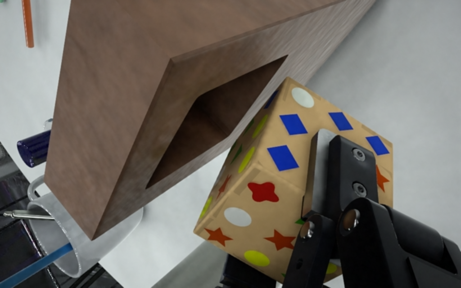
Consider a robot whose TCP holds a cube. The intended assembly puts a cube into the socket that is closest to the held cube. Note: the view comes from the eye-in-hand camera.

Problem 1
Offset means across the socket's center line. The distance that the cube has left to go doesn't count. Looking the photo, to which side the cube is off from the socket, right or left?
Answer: Left
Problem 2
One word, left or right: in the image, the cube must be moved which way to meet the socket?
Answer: right
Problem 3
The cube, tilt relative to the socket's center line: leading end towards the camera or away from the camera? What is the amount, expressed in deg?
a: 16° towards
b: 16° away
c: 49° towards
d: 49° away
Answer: a
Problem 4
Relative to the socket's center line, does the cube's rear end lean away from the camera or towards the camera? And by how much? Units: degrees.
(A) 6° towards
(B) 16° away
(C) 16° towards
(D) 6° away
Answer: B
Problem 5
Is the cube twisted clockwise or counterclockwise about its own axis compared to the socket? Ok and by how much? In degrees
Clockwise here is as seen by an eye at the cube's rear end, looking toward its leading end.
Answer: 1° counterclockwise
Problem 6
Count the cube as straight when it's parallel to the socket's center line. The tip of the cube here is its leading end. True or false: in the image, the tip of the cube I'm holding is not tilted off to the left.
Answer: False
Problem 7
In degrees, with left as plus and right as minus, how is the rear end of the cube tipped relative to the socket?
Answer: -15°
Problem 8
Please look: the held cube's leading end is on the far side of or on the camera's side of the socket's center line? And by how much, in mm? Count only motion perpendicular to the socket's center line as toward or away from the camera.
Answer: 0.5 mm to the camera's side
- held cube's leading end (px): [237, 152]
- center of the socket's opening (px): [216, 122]
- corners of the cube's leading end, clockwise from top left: [286, 73], [250, 163], [189, 231], [229, 146]
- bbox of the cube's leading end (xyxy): [189, 73, 286, 231]
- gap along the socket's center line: 15.3 mm
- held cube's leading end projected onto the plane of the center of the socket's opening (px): [212, 125]
